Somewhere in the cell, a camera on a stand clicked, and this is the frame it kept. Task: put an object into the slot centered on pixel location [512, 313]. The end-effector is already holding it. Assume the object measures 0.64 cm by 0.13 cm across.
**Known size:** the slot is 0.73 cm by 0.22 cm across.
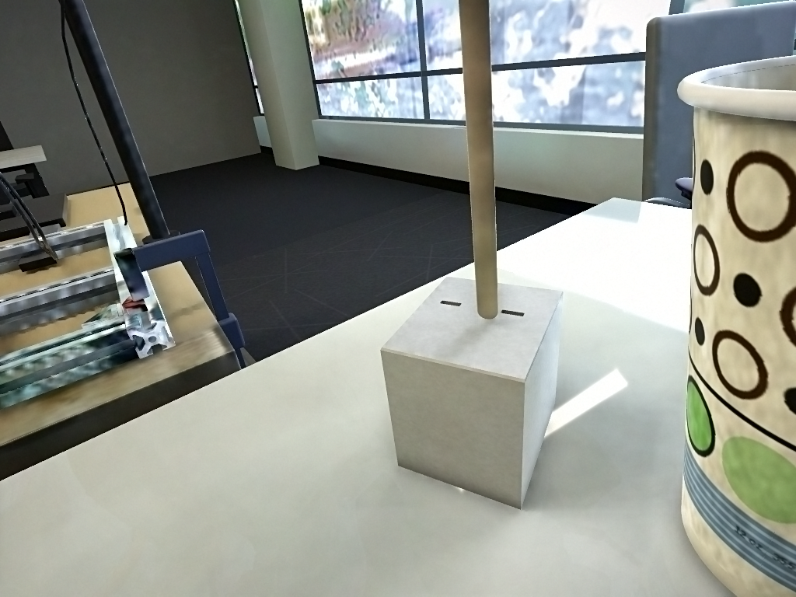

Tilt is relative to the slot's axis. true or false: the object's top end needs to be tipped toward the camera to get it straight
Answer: false
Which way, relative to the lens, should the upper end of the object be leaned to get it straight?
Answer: Away from the lens
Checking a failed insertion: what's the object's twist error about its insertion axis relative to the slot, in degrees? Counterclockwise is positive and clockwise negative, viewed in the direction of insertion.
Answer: 10°
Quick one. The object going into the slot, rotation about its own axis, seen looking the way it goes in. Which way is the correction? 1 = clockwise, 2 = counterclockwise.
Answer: 1
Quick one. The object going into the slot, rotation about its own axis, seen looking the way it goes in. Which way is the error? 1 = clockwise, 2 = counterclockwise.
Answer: 2
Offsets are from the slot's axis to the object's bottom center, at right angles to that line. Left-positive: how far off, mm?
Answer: 7 mm
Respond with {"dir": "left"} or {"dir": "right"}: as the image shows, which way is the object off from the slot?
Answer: {"dir": "left"}
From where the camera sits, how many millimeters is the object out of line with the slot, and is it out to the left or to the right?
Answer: 7 mm, to the left
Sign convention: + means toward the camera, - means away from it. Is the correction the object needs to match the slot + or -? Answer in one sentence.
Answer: The correction is -.
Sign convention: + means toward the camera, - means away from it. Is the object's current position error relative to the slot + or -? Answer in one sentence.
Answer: The error is +.
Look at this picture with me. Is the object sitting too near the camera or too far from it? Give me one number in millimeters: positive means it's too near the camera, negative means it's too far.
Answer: +5 mm
